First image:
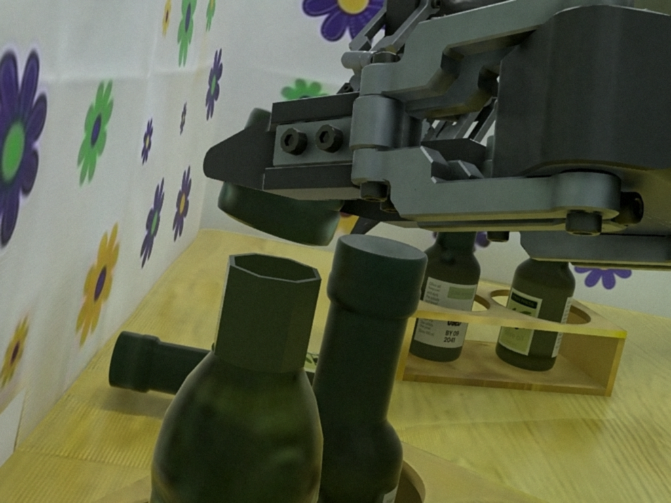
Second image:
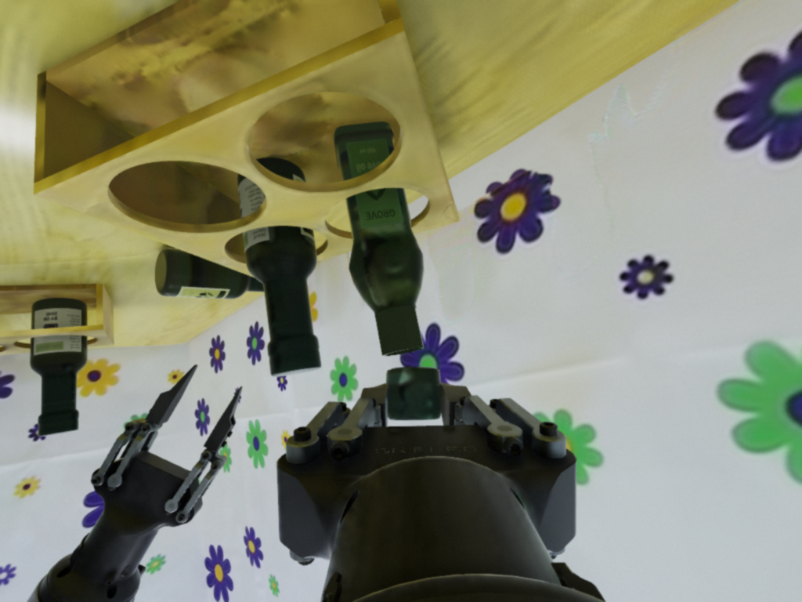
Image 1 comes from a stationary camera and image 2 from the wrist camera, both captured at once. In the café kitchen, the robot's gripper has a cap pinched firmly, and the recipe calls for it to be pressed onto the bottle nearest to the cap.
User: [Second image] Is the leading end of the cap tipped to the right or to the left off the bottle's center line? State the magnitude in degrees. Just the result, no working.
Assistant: 10 degrees right

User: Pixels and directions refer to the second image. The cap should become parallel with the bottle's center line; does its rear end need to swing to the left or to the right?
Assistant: right

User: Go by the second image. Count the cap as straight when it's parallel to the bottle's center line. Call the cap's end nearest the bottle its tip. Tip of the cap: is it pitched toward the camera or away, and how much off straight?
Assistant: Away, 3°

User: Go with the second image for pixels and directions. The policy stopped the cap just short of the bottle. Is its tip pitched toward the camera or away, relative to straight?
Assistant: Its tip is pitched away from the camera.

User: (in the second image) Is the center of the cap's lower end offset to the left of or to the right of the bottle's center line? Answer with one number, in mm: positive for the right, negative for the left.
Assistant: +3.6
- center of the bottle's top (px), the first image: (274, 267)
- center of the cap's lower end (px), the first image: (272, 228)
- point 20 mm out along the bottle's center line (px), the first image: (288, 194)
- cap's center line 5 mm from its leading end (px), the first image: (278, 210)
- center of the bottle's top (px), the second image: (403, 351)
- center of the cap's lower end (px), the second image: (412, 368)
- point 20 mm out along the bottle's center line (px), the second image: (410, 385)
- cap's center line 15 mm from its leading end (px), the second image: (413, 394)
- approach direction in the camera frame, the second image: [-0.19, -0.96, 0.22]
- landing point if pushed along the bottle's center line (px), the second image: (409, 350)
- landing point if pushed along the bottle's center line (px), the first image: (264, 267)

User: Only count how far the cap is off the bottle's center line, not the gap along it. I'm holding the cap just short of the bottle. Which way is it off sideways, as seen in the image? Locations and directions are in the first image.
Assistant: Left.

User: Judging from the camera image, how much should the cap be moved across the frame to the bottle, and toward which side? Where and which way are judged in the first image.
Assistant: 2.5 mm toward the right

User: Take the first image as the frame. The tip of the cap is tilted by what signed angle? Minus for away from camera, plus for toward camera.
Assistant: +5°
